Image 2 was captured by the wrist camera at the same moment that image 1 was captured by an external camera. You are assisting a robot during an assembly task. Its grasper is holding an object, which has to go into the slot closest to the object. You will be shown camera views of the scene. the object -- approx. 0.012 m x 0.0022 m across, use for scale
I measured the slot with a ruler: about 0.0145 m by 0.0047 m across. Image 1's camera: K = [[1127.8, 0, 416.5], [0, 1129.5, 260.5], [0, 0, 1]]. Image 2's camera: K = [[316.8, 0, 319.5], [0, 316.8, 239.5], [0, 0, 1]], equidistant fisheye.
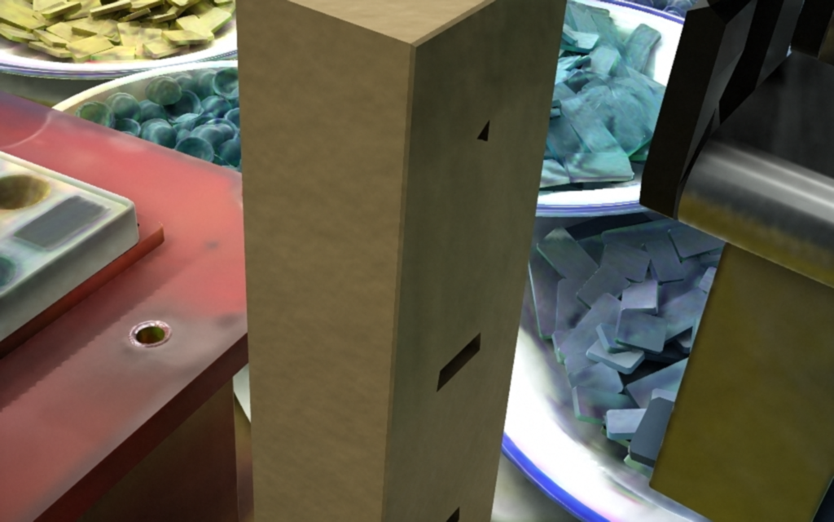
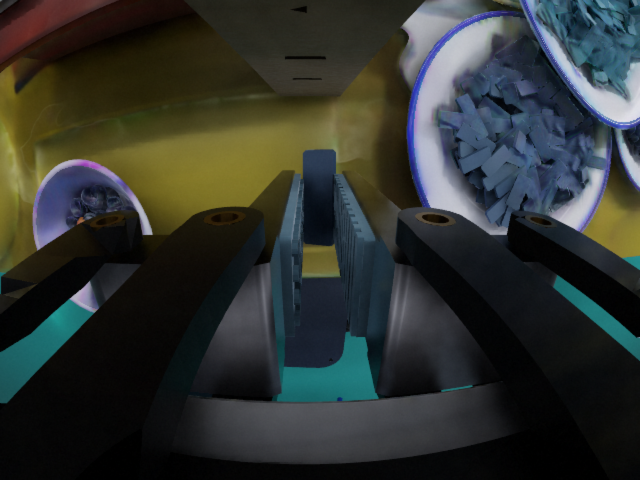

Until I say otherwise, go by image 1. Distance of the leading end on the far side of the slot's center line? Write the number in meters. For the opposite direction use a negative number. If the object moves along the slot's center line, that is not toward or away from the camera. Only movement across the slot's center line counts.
0.0036
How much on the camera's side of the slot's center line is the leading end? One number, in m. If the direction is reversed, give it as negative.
-0.0036
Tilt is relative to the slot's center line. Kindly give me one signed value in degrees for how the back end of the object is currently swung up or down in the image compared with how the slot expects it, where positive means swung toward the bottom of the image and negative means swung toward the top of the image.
-5°
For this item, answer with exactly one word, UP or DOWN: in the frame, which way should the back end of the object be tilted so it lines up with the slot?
DOWN
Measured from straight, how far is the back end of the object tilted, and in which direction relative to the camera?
5°, toward the camera
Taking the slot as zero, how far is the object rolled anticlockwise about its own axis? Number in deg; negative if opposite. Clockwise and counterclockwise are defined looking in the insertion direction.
23
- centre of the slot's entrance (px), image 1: (459, 360)
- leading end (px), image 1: (638, 424)
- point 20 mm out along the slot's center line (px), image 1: (558, 408)
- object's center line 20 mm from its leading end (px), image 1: (754, 466)
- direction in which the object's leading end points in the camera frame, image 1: [-0.83, -0.27, 0.49]
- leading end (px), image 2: (318, 149)
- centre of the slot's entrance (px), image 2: (305, 57)
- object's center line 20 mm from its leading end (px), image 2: (318, 205)
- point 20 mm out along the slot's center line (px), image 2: (304, 113)
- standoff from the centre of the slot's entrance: 0.0327 m
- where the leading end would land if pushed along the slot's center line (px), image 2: (320, 57)
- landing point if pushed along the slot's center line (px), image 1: (474, 346)
